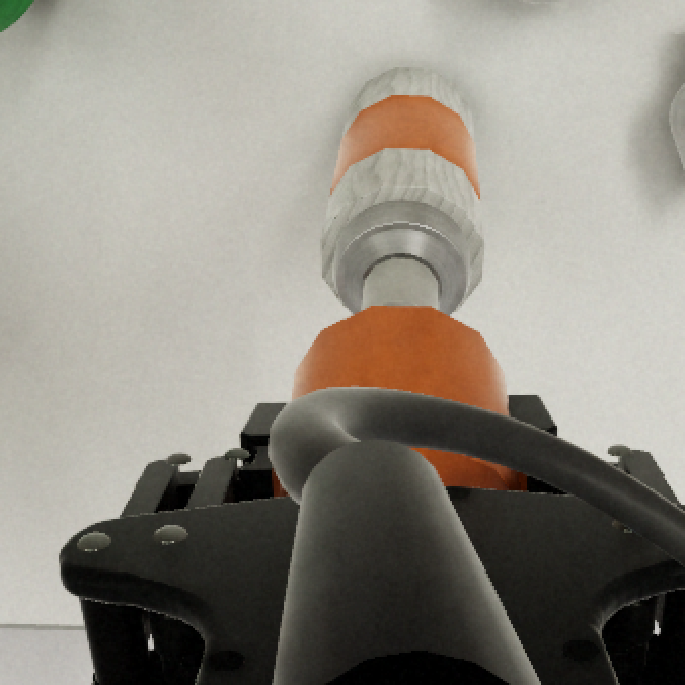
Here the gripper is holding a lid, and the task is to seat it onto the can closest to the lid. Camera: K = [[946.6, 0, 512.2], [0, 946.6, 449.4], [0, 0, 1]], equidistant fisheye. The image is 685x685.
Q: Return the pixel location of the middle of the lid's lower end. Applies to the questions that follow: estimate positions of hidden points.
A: [399, 392]
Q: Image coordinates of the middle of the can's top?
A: [399, 334]
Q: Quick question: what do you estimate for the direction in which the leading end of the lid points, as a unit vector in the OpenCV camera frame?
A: [-0.10, -0.66, 0.74]
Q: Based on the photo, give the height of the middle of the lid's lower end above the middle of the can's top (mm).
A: 26.6 mm
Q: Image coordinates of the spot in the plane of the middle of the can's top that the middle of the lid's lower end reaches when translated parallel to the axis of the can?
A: [401, 319]
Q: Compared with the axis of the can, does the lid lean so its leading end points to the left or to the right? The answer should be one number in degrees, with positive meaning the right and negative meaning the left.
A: -1
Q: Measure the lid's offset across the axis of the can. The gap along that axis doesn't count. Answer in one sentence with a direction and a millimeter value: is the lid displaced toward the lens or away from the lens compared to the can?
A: It is displaced 4.1 mm toward the lens.
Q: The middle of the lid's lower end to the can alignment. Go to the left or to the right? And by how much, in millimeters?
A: left, 0.5 mm
